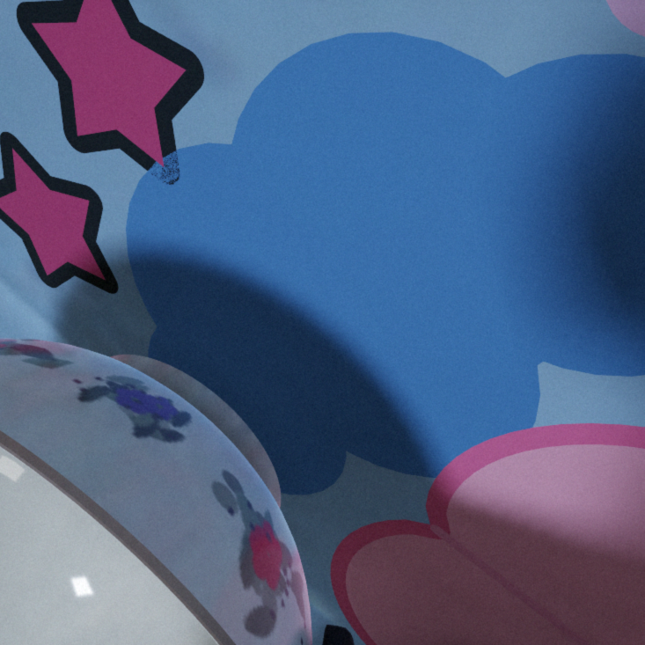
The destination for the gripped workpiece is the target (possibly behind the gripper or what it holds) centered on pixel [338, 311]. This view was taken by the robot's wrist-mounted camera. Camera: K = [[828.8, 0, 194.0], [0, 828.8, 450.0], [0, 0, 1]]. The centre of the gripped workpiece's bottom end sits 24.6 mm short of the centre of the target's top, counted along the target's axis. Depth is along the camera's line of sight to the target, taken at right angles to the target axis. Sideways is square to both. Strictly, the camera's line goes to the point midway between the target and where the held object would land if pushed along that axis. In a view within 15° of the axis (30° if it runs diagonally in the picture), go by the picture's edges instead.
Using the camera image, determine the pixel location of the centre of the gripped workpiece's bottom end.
[180, 449]
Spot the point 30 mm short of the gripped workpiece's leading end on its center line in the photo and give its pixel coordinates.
[65, 578]
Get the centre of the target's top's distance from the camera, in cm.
13.6 cm
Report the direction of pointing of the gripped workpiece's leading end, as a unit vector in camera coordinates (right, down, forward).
[0.57, -0.65, 0.49]
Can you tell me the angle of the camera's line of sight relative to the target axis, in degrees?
48 degrees
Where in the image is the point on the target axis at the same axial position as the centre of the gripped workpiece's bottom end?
[254, 409]
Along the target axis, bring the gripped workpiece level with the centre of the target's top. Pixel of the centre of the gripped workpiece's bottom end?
[258, 361]
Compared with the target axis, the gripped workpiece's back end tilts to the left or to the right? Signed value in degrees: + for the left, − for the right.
0
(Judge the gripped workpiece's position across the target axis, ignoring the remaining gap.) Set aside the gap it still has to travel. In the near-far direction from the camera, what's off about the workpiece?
It's too far from the camera.
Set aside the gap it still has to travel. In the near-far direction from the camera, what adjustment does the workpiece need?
Move it nearer the camera.
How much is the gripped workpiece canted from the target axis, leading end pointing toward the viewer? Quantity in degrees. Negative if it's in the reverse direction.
-1
